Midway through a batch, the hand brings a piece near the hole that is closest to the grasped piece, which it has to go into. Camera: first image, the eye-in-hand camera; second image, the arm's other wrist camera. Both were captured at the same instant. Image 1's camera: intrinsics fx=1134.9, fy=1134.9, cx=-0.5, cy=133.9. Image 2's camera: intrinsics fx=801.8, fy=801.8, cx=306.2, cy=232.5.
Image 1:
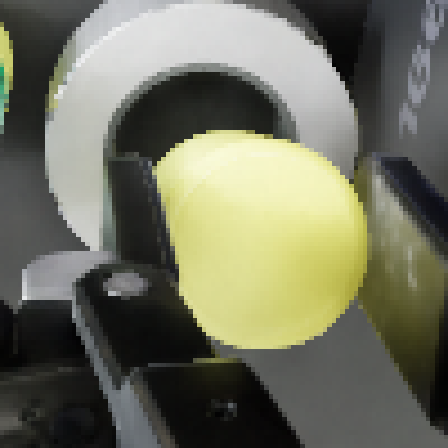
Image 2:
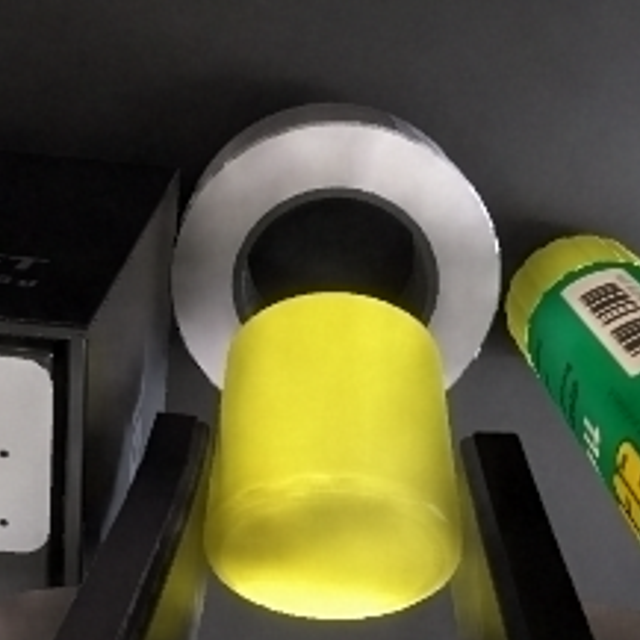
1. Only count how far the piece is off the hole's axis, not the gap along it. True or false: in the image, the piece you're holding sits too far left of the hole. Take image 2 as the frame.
True

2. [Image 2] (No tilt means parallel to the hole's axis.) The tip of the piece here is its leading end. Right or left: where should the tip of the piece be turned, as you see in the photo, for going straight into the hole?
left

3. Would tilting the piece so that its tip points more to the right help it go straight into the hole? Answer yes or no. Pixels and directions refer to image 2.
no

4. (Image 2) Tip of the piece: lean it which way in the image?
Left

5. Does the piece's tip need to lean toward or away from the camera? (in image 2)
It needs to lean away from the camera.

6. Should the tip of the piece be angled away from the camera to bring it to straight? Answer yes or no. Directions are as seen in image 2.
yes
